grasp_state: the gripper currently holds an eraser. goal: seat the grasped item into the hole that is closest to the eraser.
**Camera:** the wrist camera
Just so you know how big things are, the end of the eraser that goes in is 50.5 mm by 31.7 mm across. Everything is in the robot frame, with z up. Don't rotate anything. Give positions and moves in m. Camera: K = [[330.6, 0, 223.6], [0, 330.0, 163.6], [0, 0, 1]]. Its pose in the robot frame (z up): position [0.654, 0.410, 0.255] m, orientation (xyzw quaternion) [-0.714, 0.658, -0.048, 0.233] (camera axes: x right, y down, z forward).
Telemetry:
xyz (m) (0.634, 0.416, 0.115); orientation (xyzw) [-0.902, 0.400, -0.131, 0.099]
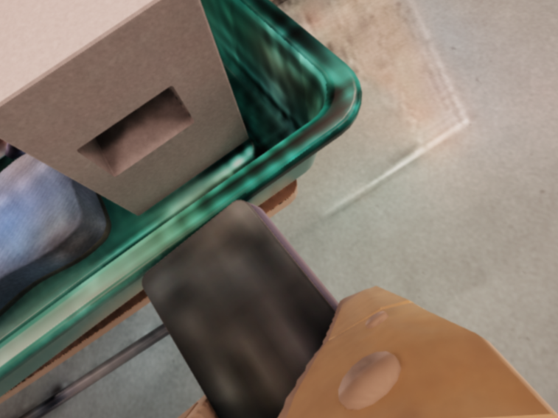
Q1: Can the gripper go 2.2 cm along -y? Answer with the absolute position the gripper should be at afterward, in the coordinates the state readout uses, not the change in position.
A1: (0.634, 0.394, 0.115)

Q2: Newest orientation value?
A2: [-0.902, 0.400, -0.131, 0.099]

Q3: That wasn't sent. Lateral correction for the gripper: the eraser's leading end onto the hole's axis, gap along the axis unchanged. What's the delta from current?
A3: (0.000, -0.001, 0.002)
